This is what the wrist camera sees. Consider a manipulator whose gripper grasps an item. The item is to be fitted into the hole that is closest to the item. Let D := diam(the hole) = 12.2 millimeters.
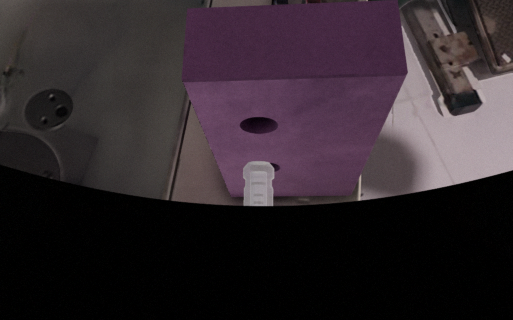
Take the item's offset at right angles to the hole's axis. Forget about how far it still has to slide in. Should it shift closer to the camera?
Yes
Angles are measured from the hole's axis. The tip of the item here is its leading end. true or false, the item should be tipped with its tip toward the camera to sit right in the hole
false
